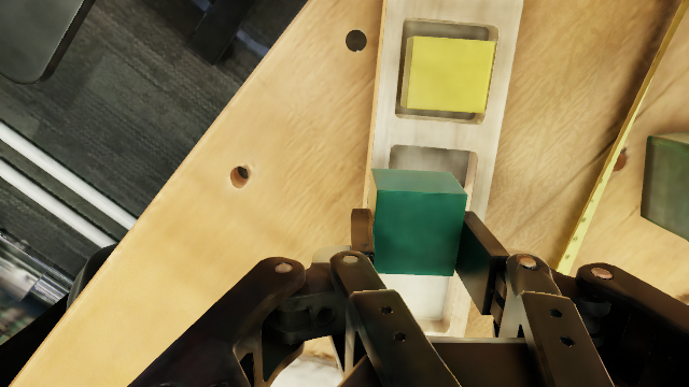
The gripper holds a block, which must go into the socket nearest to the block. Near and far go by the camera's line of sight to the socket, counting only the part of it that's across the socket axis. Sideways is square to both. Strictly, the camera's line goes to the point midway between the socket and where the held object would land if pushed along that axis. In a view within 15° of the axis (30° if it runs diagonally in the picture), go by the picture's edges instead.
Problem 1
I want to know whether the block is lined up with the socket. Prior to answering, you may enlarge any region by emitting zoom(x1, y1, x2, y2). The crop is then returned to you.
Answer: zoom(310, 100, 530, 320)
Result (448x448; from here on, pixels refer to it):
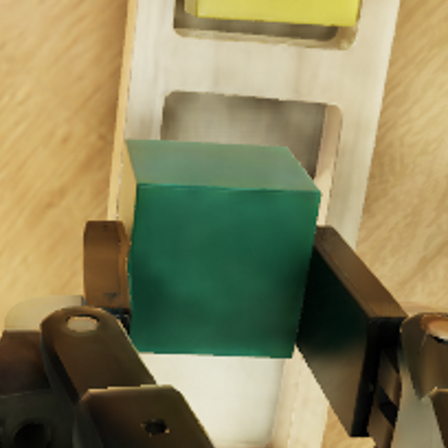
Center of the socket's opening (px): (242, 187)
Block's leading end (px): (196, 220)
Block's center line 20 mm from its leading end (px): (214, 266)
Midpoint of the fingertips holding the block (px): (204, 262)
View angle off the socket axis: 19.3°
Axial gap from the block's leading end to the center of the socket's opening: 14.3 mm
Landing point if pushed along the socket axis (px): (187, 200)
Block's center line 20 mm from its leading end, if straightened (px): (212, 255)
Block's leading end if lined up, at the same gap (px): (255, 206)

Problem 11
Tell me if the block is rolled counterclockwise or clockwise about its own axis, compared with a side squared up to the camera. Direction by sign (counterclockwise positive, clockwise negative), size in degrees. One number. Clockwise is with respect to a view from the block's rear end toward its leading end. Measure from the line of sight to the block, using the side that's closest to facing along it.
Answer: -25.5

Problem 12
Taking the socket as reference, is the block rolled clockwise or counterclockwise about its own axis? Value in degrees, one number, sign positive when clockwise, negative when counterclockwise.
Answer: -1.4

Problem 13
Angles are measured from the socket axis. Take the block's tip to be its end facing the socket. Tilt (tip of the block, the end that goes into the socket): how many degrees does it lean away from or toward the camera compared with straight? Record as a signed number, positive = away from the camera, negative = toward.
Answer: -6.4°

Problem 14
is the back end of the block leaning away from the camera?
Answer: yes
